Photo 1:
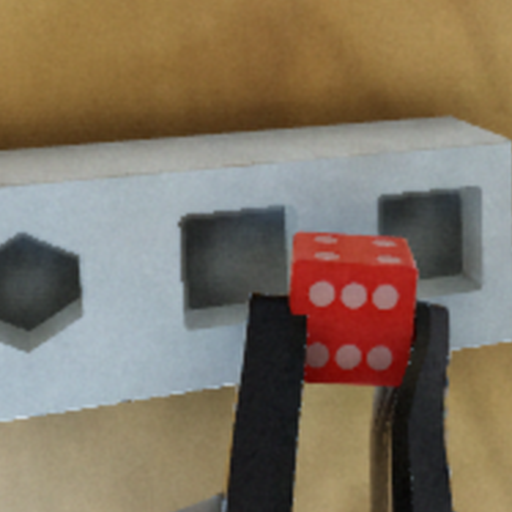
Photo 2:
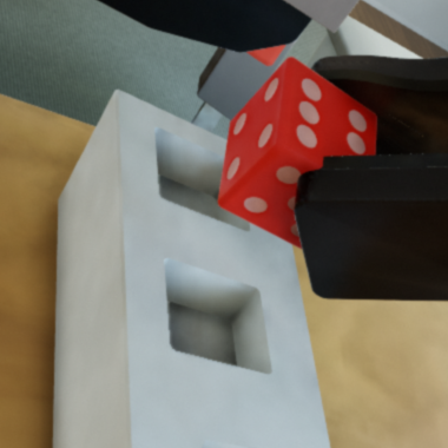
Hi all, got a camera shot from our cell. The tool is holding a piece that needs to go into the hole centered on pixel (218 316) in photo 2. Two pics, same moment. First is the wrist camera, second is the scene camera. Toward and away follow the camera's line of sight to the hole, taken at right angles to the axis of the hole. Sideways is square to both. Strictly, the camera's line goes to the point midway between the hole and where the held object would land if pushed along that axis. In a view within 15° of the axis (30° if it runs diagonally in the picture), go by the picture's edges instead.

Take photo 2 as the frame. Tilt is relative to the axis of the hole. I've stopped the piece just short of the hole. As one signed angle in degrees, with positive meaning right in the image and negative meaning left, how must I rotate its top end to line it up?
-7°
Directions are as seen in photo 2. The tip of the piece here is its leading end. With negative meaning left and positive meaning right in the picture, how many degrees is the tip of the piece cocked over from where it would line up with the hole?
-7°
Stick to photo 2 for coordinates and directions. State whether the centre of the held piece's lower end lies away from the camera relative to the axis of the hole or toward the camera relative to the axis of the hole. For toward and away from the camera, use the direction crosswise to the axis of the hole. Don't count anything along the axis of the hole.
away
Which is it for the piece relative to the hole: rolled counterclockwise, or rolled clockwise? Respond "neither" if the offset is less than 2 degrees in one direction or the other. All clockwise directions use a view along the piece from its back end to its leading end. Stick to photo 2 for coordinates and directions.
clockwise
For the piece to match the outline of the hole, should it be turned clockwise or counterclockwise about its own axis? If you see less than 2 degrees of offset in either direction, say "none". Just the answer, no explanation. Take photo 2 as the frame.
counterclockwise
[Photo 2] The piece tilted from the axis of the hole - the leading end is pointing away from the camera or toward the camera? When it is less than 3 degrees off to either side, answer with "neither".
away
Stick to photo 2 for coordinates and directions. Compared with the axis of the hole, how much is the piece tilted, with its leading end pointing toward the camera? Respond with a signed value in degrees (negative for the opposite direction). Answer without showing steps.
-11
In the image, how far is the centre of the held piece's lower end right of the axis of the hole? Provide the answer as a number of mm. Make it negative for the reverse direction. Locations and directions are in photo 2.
-6
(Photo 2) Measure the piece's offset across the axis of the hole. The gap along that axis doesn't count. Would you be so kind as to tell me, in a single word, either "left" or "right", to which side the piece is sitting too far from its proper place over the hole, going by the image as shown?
left
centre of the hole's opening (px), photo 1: [241, 266]
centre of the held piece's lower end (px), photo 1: [346, 288]
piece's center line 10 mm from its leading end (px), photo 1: [349, 312]
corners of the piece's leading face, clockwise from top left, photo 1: [294, 229], [407, 236], [397, 345], [284, 339]
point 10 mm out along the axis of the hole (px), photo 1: [254, 287]
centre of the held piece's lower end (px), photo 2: [267, 188]
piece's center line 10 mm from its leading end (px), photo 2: [310, 149]
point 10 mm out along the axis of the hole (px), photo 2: [254, 275]
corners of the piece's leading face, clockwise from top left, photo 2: [228, 120], [313, 171], [305, 254], [214, 207]
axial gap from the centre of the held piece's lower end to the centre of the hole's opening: 16 mm
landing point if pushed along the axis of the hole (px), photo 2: [210, 259]
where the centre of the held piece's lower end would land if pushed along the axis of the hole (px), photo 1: [316, 256]
